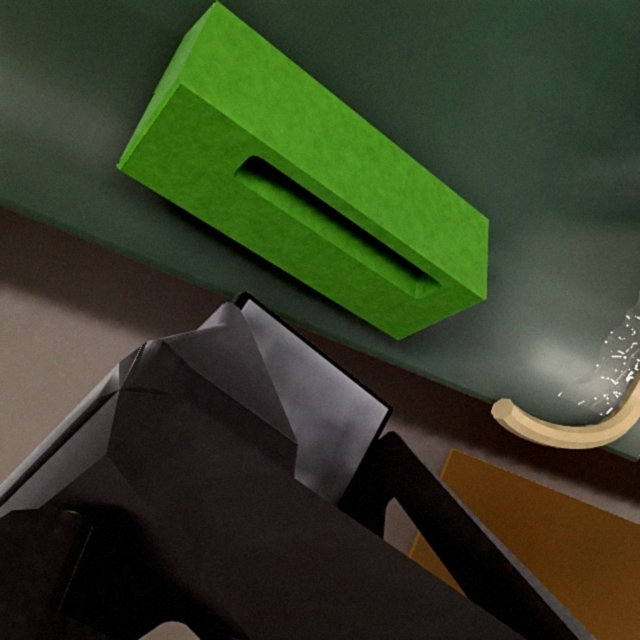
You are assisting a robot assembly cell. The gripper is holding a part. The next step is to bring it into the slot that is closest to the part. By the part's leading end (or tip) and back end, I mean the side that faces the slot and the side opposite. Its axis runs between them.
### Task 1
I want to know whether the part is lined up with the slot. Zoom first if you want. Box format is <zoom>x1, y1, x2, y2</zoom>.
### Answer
<zoom>180, 110, 550, 480</zoom>
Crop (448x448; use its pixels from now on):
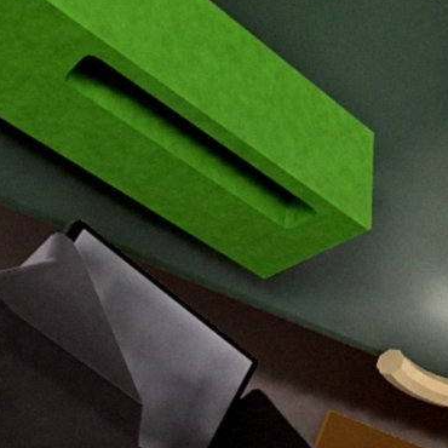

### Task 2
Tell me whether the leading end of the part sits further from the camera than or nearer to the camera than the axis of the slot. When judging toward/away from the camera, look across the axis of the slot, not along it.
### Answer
Further

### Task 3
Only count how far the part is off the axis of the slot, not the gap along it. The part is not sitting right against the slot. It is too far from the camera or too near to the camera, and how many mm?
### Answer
Too far from the camera, by 32 mm.

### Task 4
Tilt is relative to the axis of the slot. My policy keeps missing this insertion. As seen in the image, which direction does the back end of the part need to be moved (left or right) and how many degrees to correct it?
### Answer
Right, 18.3 degrees

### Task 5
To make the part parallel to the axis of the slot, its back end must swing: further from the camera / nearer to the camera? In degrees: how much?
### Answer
Nearer, 10.8 deg

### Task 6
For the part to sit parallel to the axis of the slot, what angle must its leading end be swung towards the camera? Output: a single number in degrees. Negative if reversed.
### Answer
-10.8

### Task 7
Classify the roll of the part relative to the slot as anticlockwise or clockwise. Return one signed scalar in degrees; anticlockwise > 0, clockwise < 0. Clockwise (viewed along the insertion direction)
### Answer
1.2
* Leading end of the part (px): (169, 293)
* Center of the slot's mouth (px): (199, 150)
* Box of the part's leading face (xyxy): [69, 216, 261, 361]
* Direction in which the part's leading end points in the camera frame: [0.49, -0.80, 0.36]
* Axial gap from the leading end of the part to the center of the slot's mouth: 12 mm
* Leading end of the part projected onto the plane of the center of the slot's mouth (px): (178, 247)
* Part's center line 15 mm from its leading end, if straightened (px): (156, 358)
